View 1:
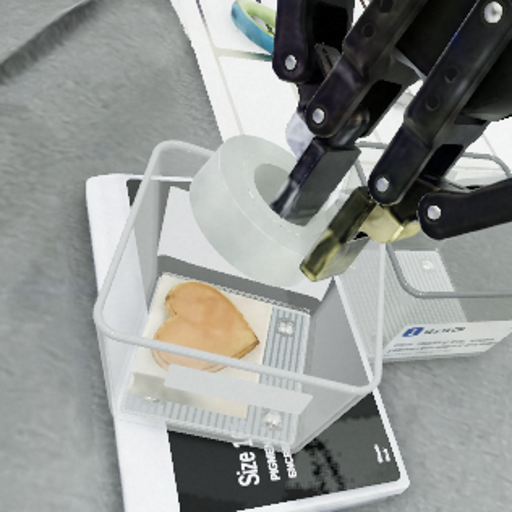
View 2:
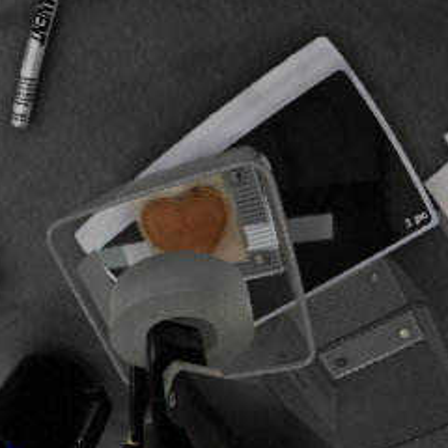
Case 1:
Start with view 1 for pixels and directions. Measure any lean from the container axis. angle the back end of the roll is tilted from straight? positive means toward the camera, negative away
-9°

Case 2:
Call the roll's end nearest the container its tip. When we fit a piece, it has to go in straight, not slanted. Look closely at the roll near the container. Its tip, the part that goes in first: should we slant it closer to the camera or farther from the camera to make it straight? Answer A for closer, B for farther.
B

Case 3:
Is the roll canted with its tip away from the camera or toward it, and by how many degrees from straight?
Tip toward the camera, 9°

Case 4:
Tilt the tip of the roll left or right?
Right

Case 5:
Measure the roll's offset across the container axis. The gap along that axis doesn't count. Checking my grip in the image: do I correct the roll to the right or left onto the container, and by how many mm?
Right, 6.8 mm

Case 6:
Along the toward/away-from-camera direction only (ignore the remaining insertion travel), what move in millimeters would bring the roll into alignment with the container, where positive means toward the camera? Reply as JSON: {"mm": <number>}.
{"mm": 1.9}

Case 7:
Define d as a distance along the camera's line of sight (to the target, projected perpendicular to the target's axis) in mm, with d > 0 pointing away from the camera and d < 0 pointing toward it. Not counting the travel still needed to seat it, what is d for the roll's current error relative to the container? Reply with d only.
1.9
